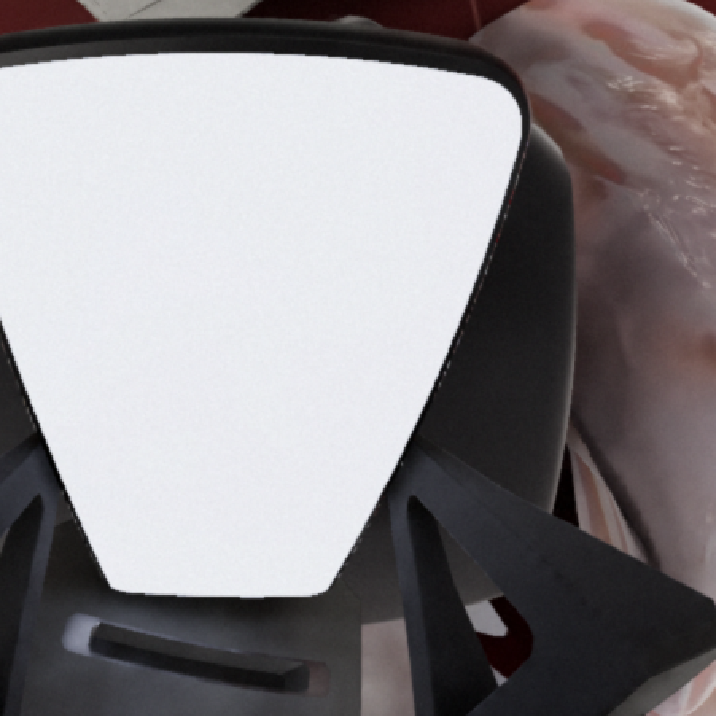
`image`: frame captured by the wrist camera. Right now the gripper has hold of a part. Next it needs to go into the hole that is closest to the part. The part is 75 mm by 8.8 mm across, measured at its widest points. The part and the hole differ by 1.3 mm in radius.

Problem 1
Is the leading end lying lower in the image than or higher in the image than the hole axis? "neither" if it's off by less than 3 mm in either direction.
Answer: Higher

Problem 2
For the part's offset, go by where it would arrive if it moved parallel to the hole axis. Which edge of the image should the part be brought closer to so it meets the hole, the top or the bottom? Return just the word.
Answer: bottom

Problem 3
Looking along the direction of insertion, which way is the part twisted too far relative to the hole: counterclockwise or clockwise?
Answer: counterclockwise

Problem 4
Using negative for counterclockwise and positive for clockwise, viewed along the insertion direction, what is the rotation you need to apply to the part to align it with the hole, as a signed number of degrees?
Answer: +6°

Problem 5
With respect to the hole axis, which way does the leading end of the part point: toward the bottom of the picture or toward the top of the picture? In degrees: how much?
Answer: 1° up

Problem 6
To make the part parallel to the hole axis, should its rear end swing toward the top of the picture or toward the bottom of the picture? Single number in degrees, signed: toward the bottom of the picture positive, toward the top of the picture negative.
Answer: -1
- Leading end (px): [218, 587]
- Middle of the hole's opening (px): [204, 662]
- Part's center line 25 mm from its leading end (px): [220, 560]
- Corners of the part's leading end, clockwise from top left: [123, 572], [314, 576], [315, 597], [120, 593]
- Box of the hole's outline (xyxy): [85, 620, 310, 693]
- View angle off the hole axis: 21°
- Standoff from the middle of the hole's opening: 9.7 mm
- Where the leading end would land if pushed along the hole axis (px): [209, 596]
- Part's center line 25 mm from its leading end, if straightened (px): [245, 559]
